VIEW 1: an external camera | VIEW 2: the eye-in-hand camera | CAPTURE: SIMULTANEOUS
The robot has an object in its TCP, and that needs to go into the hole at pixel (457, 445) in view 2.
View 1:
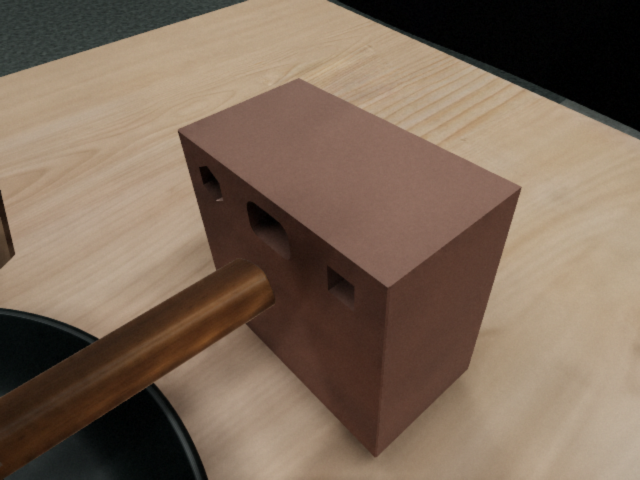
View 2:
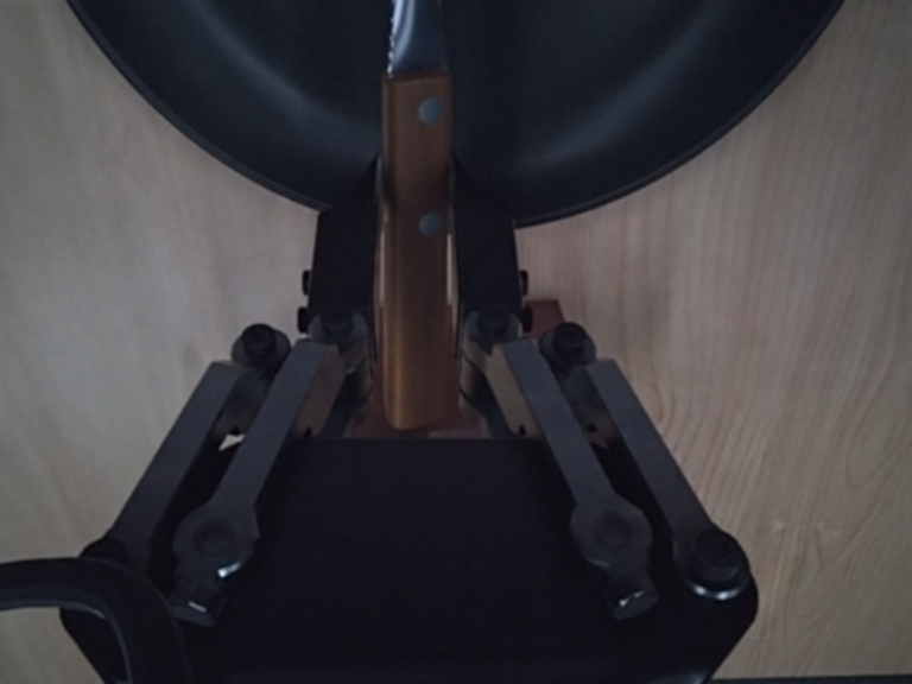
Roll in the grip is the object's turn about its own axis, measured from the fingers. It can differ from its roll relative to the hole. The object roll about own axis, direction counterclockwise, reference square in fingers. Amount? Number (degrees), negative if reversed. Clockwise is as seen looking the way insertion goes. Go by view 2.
22
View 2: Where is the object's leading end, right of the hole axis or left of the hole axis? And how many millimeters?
Left, 12.2 mm
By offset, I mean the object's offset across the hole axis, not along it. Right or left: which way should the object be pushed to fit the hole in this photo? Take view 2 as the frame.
It should be pushed to the right.
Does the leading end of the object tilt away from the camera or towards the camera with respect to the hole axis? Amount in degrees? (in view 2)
0°
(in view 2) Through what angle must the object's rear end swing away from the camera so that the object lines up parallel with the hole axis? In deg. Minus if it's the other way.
0
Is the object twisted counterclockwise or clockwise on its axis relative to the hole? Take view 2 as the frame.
Counterclockwise
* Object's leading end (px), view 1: (259, 278)
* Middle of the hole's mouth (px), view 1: (267, 229)
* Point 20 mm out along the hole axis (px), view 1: (206, 265)
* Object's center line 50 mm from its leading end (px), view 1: (66, 399)
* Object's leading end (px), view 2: (415, 415)
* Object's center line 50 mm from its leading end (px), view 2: (414, 264)
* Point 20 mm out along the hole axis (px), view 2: (459, 393)
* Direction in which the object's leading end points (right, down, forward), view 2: [-0.03, 0.79, 0.61]
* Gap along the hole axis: 11.9 mm
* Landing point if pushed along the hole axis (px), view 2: (415, 445)
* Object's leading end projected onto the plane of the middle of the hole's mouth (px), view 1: (295, 255)
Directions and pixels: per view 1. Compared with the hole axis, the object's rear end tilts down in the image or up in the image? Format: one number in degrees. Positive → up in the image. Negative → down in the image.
0
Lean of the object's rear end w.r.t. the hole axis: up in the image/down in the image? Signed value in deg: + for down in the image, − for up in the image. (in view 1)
0
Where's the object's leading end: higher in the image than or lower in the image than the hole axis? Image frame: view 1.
Lower
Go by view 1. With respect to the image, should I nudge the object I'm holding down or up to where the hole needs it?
up
